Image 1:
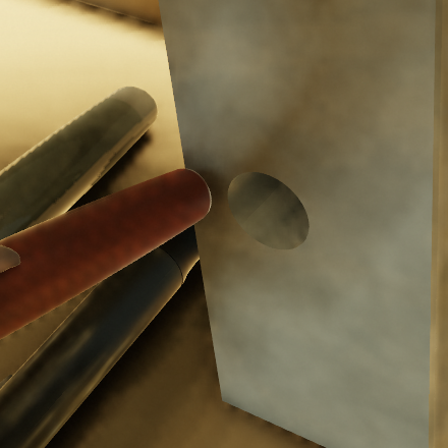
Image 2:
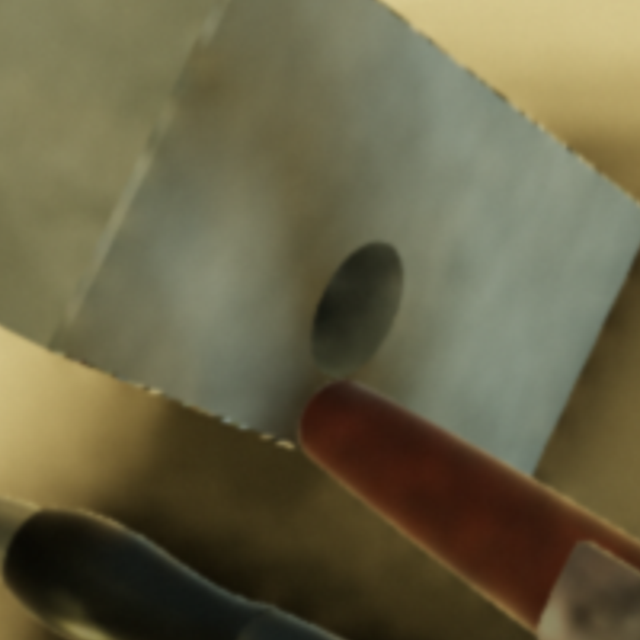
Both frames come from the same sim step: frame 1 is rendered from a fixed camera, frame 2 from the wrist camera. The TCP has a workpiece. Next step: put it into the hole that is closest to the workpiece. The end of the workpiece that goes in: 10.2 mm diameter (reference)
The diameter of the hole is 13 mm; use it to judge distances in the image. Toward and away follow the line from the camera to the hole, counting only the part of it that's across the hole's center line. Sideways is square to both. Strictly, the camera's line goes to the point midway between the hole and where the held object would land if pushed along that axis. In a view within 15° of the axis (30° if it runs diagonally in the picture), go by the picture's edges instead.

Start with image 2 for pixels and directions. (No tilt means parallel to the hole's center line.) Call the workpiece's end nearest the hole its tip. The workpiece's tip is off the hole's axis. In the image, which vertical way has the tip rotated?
Up
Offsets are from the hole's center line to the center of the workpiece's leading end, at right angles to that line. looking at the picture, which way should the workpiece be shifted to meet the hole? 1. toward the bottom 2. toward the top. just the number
2
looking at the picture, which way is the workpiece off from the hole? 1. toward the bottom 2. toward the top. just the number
1
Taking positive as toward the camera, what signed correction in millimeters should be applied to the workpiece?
-2.9 mm
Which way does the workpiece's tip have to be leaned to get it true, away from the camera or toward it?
Toward
